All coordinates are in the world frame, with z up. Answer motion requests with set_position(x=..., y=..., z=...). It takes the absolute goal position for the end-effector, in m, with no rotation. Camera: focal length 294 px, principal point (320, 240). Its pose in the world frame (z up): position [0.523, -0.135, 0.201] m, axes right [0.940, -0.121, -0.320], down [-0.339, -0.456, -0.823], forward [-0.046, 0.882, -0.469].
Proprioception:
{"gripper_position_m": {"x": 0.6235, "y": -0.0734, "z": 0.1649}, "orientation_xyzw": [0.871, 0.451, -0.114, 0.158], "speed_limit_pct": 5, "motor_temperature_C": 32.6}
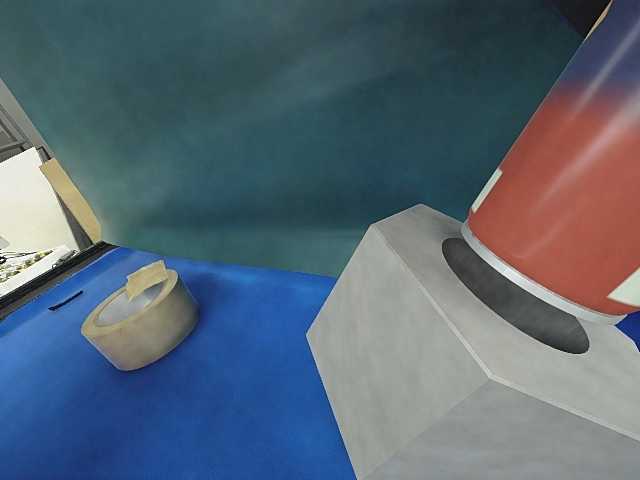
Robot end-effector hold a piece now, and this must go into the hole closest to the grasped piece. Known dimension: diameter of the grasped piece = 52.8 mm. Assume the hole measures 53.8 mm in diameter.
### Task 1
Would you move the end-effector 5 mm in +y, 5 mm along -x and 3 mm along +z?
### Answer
set_position(x=0.6185, y=-0.0684, z=0.1679)
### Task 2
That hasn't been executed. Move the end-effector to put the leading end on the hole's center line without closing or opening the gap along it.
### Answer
set_position(x=0.6235, y=-0.0730, z=0.1649)
